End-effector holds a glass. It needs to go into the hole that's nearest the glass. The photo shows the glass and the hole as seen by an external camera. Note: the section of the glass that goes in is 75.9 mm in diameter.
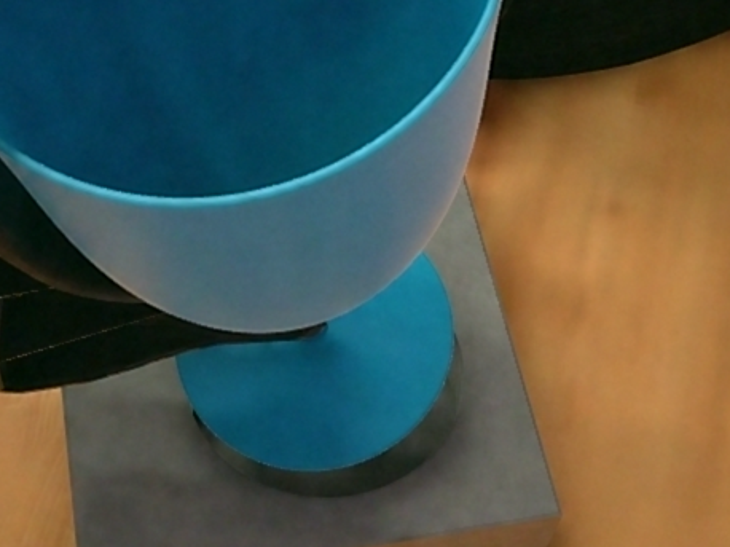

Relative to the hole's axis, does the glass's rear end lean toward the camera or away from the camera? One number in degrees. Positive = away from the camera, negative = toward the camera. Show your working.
If it were straight, the glass would be seen about 31° from end-on
It's seen about 20° from end-on
Its rear end leans 31 - 20 = 11° toward the camera, so its lower end points away from the camera
Final answer: -11
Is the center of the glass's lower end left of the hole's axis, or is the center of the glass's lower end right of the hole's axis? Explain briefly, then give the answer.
Lower end at (313, 335), hole at (325, 369)
Gap along the axis ≈ 19.1 mm
Pushed straight in, it lands at (313, 370)
Its miss has a component of 12.0 px left
Scale that way ≈ 3.49 px/mm
Offset = 12.0 / 3.49 = 3.4 mm
Final answer: Left
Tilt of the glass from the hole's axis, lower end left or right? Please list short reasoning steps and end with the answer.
Lower end at (313, 335)
50 mm back along its center line: (293, 263)
If it were straight, that would be at (314, 223)
The difference has a component of 20.2 px left
At about 4.32 px/mm, that's 20.2 / 4.32 = 4.7 mm
Its rear end leans asin(4.7 / 50) = 5° that way, so its lower end points right
Final answer: Right
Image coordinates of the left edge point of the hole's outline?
(185, 366)
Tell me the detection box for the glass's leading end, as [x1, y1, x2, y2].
[175, 206, 453, 472]
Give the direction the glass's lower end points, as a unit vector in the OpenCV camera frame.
[0.08, 0.23, 0.97]
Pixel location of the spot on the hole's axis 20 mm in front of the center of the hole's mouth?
(326, 332)
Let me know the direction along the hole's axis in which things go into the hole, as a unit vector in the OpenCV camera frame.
[-0.02, 0.43, 0.90]
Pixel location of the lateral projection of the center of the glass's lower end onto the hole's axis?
(326, 334)
